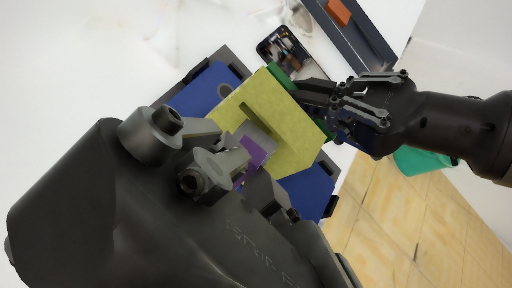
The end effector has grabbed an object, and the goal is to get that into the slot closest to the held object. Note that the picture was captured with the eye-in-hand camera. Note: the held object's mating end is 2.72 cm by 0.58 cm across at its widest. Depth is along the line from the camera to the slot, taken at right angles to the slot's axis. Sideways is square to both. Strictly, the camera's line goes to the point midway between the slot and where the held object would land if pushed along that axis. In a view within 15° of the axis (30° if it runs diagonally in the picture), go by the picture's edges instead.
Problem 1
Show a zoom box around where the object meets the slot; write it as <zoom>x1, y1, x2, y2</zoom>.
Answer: <zoom>220, 90, 320, 190</zoom>
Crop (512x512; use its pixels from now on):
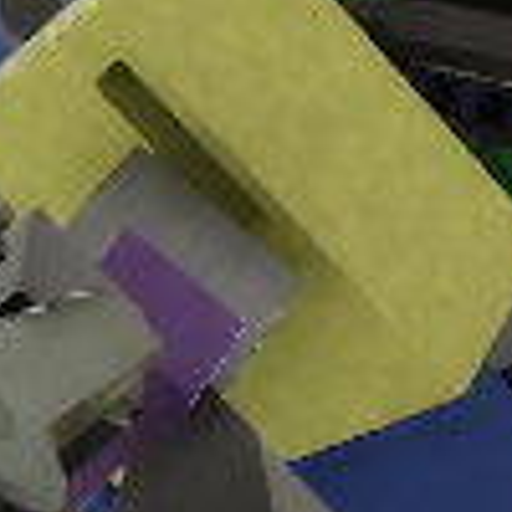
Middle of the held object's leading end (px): (212, 220)
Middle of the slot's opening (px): (183, 153)
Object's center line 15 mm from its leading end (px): (156, 293)
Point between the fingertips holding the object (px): (118, 330)
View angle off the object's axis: 48°
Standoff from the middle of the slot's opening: 0.0021 m
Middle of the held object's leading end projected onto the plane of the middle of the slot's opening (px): (220, 210)
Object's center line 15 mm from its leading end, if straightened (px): (154, 295)
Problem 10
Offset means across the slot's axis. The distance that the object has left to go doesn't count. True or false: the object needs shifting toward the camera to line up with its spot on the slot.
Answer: True
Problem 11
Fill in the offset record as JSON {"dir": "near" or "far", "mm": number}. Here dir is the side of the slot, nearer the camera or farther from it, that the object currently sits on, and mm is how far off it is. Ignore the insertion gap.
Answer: {"dir": "far", "mm": 4.2}
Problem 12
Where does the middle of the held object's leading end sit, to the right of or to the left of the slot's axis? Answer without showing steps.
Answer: Right
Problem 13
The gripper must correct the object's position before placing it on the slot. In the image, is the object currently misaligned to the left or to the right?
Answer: To the right
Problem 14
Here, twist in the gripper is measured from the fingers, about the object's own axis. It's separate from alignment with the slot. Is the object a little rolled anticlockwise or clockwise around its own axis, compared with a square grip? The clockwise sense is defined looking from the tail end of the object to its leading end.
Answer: Anticlockwise
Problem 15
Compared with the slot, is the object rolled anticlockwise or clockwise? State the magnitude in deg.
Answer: Anticlockwise, 11°
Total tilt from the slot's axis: 2°
